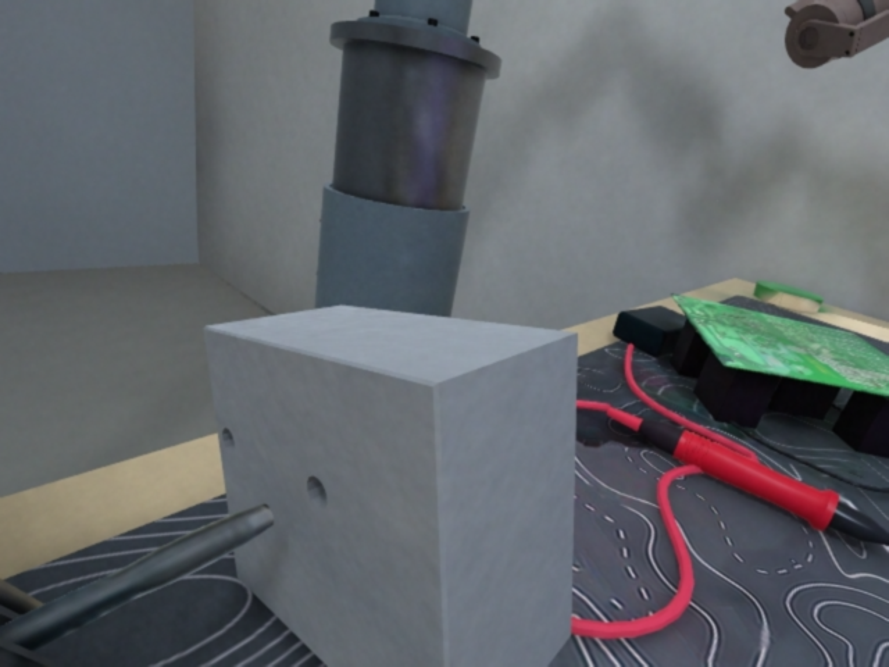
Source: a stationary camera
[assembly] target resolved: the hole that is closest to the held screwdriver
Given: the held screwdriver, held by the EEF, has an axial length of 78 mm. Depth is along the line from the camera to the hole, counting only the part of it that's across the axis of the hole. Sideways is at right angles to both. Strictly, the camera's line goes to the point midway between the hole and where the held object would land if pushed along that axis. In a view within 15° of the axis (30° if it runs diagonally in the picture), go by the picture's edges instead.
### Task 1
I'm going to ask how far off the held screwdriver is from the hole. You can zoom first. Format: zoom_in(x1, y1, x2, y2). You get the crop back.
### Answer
zoom_in(130, 350, 440, 660)
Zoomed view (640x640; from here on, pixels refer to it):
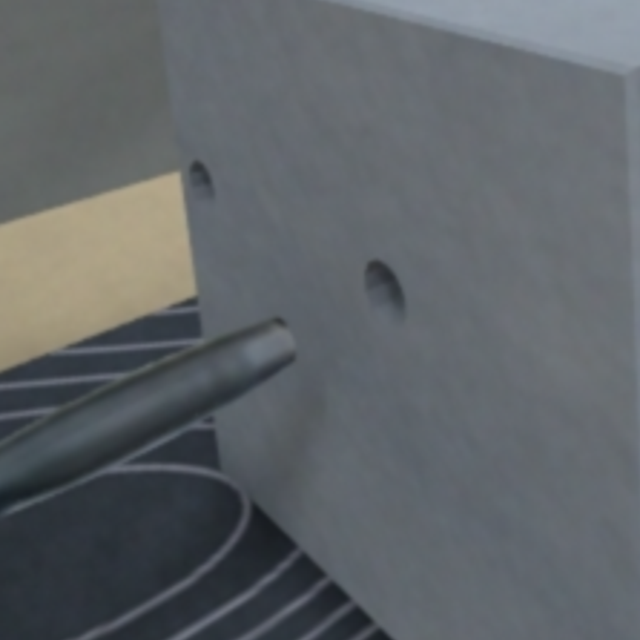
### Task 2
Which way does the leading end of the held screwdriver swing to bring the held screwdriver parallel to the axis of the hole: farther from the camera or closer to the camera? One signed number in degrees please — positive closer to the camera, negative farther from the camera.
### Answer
-1
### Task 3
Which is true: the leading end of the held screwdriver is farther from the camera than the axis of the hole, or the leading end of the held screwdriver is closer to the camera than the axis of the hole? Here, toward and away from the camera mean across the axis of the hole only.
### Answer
farther
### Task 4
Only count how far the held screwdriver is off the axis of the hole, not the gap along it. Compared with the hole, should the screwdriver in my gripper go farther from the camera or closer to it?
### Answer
It should go closer to the camera.
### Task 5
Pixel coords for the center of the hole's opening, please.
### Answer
(385, 295)
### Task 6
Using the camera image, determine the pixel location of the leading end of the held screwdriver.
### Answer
(283, 339)
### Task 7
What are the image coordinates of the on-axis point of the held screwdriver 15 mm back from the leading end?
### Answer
(130, 414)
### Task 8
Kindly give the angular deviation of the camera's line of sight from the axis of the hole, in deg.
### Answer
63
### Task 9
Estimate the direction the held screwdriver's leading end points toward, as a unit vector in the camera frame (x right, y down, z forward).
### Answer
[0.68, -0.19, 0.71]
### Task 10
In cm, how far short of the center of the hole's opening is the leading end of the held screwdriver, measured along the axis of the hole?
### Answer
1.0 cm
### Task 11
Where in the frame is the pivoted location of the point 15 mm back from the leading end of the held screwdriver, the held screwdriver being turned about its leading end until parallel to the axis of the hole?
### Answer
(130, 412)
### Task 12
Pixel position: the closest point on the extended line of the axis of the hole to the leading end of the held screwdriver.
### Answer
(301, 335)
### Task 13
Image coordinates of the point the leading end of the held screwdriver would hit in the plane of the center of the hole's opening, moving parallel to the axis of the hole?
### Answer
(366, 300)
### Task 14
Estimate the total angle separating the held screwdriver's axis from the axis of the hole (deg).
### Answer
1
